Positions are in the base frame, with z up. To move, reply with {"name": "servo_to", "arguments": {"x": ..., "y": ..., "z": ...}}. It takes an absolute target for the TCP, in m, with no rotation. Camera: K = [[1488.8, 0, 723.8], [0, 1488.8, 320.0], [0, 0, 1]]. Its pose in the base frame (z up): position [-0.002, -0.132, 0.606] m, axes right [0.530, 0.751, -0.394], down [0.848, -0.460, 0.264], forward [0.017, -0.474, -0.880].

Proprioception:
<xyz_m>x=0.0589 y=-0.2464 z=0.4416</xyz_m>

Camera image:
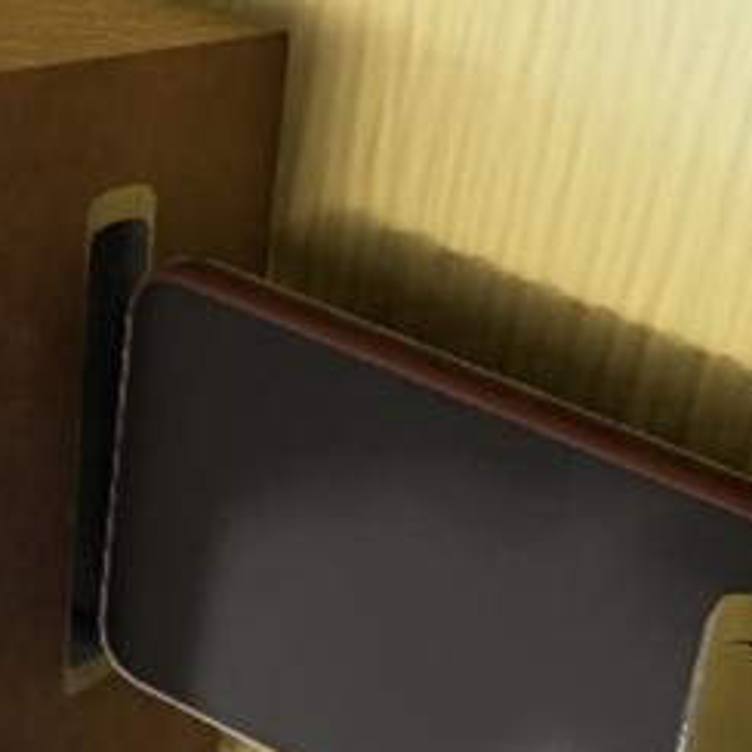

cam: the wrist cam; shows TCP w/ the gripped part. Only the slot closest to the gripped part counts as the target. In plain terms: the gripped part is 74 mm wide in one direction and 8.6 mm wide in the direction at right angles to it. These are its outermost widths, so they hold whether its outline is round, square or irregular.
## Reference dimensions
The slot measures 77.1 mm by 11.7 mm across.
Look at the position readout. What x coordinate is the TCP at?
0.0589 m
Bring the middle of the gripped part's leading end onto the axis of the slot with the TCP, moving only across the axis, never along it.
{"name": "servo_to", "arguments": {"x": 0.0579, "y": -0.2453, "z": 0.4437}}
